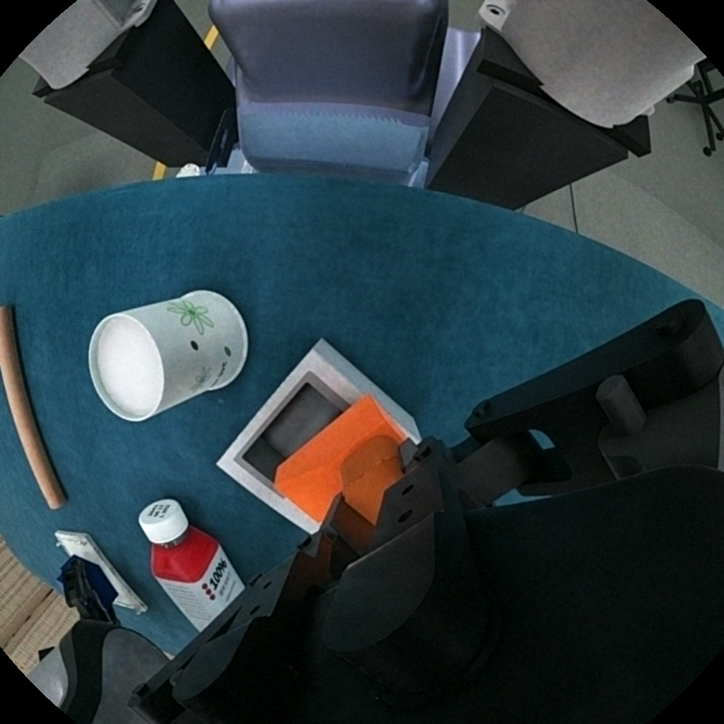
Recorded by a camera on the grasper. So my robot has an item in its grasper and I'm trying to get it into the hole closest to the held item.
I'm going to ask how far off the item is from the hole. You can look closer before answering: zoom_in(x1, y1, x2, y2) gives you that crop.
zoom_in(160, 260, 480, 580)
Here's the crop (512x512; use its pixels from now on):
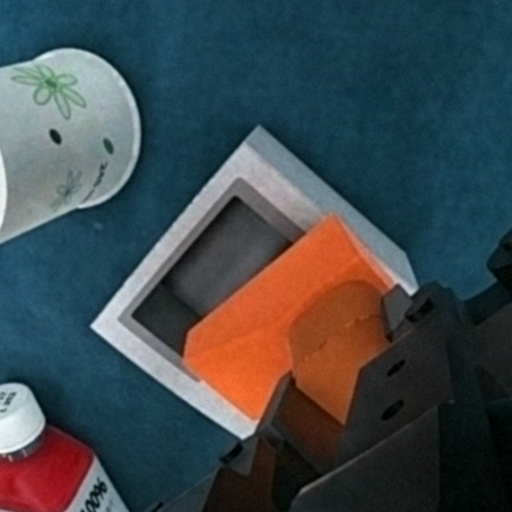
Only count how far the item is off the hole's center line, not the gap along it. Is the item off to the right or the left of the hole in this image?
The right
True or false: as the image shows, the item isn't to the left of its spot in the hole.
True
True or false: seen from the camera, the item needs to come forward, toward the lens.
False
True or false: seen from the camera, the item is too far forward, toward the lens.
True
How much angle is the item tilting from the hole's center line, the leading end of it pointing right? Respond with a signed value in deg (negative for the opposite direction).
-8
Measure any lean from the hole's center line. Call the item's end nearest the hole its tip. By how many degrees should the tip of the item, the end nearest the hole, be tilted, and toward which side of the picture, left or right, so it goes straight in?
8° to the right
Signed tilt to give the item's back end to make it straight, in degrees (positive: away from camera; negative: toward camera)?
+4°
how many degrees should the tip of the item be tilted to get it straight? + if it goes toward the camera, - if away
+4°
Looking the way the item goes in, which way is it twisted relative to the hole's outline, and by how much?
Clockwise, 8°
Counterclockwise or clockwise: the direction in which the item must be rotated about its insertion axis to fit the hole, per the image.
counterclockwise
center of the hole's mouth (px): (215, 290)
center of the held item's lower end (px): (289, 308)
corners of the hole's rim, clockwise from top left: (235, 193), (313, 259), (200, 371), (129, 315)
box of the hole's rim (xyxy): [129, 193, 313, 371]
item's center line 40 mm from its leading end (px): (303, 376)
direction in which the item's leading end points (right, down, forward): [-0.15, -0.18, 0.97]
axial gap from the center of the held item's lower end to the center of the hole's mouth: 14.8 mm
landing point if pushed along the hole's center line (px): (292, 288)
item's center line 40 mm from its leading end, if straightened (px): (279, 380)
